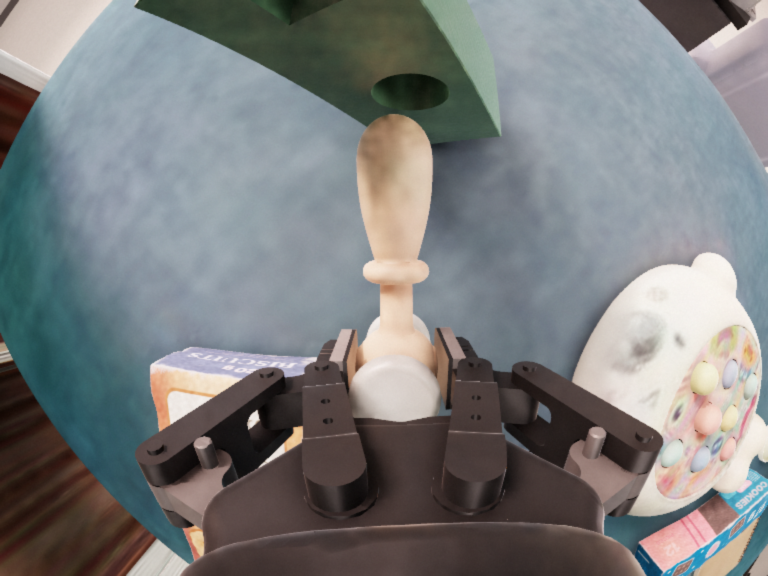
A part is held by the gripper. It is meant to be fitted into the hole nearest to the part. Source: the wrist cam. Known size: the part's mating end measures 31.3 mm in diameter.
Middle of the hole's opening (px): (410, 93)
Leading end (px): (393, 115)
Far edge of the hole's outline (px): (409, 110)
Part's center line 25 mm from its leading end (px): (394, 172)
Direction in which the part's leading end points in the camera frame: [-0.01, -0.98, -0.19]
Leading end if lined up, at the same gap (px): (410, 112)
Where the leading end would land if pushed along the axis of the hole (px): (393, 96)
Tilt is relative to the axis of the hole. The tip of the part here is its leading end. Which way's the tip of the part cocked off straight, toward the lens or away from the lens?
Toward
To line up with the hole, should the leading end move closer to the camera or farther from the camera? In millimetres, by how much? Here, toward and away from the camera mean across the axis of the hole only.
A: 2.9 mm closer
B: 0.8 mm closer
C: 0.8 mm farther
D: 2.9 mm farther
A
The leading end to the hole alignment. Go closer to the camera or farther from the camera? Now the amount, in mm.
2.9 mm closer
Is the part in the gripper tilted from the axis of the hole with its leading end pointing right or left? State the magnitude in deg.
1 degree left
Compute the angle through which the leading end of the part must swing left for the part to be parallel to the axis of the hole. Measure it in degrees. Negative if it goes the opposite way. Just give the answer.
-1
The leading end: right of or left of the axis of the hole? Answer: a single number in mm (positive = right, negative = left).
-7.1
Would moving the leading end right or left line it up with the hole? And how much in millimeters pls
7.1 mm right
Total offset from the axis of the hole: 7.7 mm
